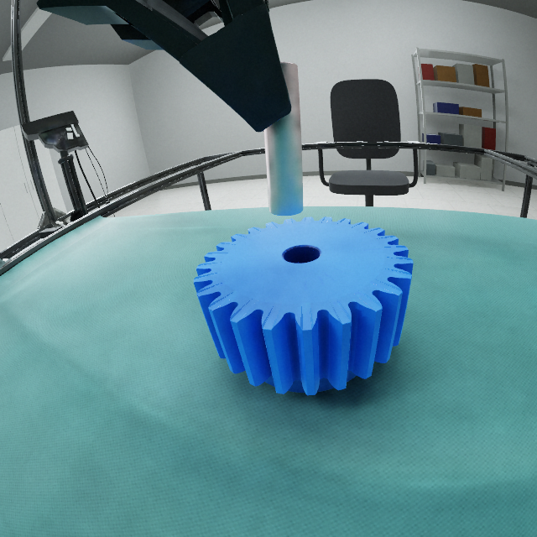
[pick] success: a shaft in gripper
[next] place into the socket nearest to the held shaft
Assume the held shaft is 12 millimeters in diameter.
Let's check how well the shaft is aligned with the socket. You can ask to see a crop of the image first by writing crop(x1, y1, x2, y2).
crop(190, 90, 410, 310)
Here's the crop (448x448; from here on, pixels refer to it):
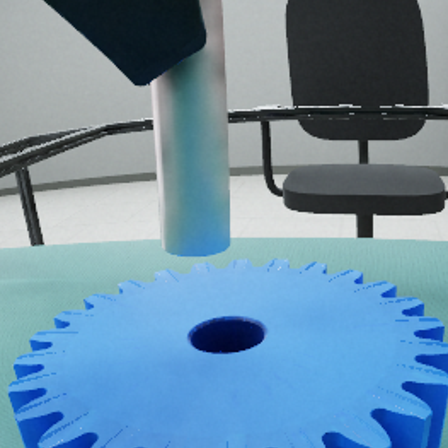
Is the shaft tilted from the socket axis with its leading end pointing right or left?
Left
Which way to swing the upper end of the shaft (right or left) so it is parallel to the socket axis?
Left
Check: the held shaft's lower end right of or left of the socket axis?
Left
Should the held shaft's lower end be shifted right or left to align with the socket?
Right
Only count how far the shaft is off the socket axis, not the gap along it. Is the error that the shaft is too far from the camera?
Yes
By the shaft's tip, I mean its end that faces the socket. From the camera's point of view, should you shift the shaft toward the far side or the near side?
The near side
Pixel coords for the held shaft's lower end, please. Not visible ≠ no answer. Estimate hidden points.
(196, 246)
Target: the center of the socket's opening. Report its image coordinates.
(227, 333)
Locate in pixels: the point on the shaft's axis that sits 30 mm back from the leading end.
(187, 70)
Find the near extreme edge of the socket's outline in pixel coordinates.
(229, 351)
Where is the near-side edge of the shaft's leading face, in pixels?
(196, 258)
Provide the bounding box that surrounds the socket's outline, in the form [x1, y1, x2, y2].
[190, 317, 264, 351]
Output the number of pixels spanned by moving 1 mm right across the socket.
5.5
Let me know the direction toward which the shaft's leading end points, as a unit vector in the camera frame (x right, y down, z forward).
[0.06, 0.86, 0.51]
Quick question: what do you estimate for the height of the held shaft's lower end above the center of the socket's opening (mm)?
16.4 mm
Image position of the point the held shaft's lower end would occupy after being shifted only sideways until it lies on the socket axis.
(218, 247)
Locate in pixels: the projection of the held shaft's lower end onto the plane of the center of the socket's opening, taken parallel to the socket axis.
(206, 330)
